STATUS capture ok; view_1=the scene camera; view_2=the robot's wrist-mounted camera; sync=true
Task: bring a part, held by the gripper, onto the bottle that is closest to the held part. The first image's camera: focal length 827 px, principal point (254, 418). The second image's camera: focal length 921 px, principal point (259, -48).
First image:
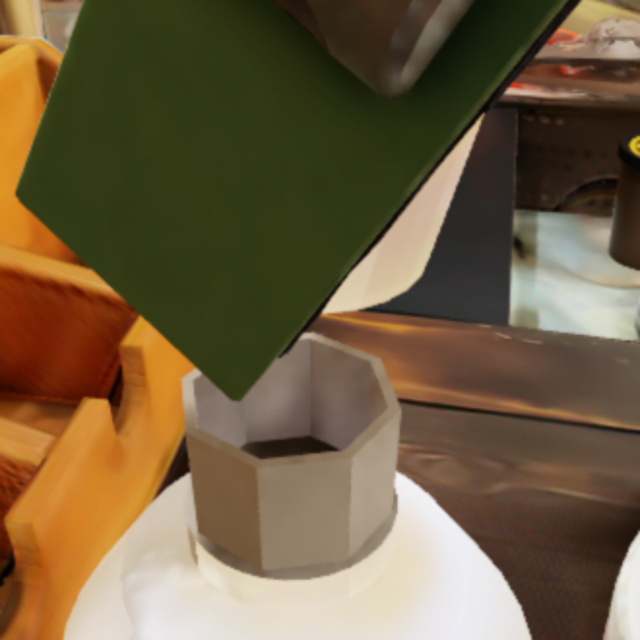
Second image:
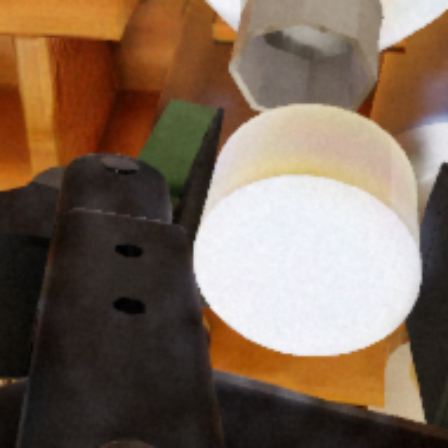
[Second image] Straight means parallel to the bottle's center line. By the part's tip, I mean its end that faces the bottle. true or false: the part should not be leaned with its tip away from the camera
true
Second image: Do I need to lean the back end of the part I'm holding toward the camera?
No.
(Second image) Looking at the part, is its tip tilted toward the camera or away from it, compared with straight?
away
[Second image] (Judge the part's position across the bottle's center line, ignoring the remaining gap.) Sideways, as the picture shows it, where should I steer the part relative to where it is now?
Further left
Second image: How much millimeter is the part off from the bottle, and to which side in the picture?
4 mm to the right
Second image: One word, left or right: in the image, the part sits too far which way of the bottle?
right
